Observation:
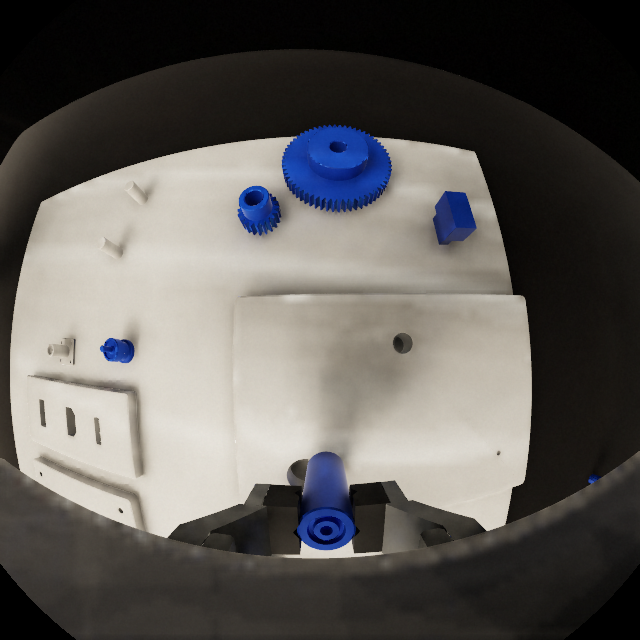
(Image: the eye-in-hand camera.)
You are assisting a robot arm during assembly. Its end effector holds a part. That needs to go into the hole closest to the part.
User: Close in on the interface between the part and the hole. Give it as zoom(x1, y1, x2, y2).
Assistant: zoom(260, 410, 390, 540)
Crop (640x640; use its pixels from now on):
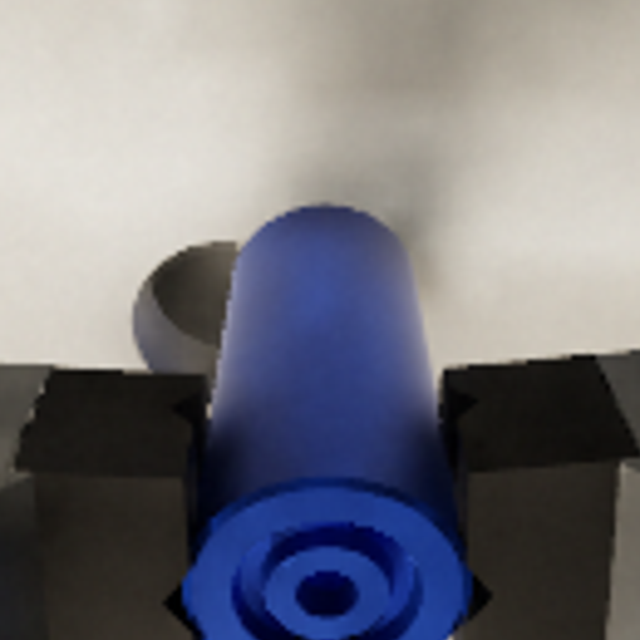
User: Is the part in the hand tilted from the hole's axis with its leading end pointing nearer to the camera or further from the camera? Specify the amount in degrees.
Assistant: nearer, 1.0°
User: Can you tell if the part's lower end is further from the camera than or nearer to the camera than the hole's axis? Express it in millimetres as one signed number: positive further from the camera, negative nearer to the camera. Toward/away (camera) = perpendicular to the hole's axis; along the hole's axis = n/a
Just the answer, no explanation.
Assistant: -4.8
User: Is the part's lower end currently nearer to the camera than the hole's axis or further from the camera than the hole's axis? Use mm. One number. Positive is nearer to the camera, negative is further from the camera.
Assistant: +4.8
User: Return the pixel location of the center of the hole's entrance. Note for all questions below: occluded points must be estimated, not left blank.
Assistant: (226, 326)
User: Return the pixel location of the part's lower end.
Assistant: (323, 284)
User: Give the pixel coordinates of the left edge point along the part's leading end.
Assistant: (232, 279)
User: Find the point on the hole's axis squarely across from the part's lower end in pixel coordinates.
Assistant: (226, 327)
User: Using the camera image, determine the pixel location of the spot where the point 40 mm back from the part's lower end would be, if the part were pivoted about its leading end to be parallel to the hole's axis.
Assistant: (333, 505)
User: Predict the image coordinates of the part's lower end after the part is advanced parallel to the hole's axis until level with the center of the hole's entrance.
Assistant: (323, 283)
